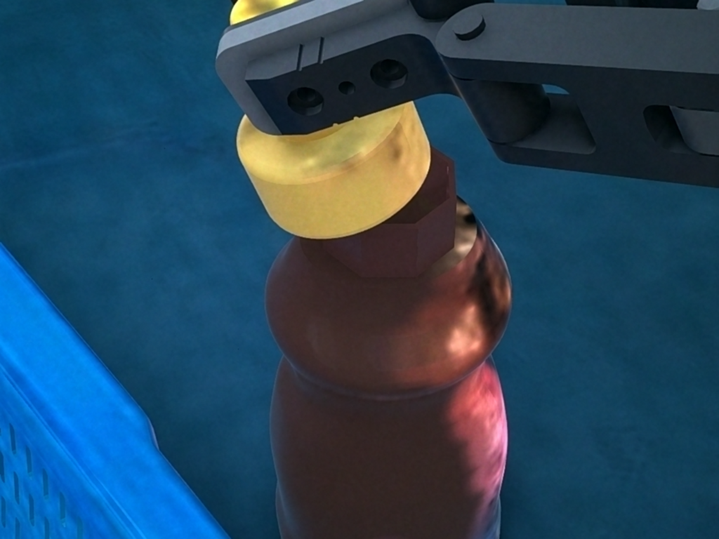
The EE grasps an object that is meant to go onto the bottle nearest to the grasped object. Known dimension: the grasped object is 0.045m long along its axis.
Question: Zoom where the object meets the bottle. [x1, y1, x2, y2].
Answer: [180, 0, 580, 400]
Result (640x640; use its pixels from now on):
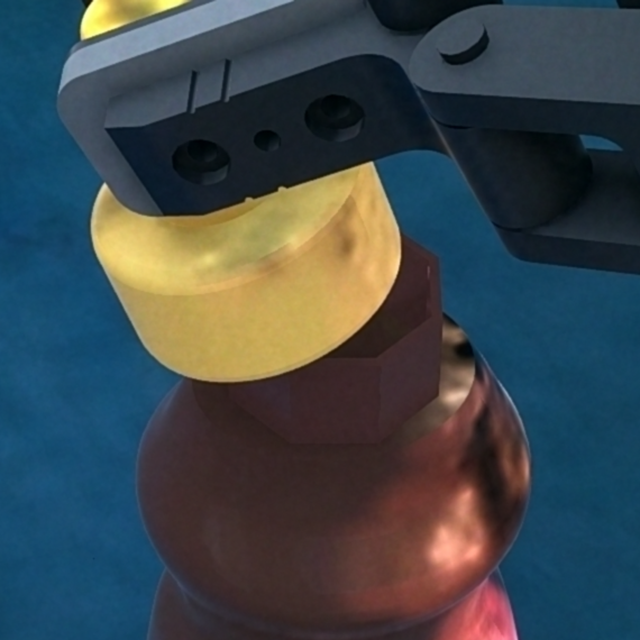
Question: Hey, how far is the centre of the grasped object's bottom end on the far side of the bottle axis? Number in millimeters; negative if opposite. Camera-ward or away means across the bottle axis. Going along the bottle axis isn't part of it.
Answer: -5.2
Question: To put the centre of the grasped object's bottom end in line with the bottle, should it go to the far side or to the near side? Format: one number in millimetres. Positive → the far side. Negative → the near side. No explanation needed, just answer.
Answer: 5.2
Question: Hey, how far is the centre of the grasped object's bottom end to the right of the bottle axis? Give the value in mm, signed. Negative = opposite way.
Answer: -8.3
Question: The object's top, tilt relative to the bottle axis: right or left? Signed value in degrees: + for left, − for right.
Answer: 18
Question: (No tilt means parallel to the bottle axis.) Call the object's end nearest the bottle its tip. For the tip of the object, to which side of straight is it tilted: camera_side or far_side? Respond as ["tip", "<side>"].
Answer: ["tip", "camera_side"]
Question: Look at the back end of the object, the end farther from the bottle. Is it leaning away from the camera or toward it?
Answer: Away
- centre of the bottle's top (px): (335, 288)
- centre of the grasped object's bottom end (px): (270, 286)
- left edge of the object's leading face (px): (140, 318)
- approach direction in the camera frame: [0.01, 0.67, 0.74]
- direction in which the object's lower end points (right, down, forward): [0.32, 0.66, 0.68]
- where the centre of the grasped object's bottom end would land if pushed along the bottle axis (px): (271, 317)
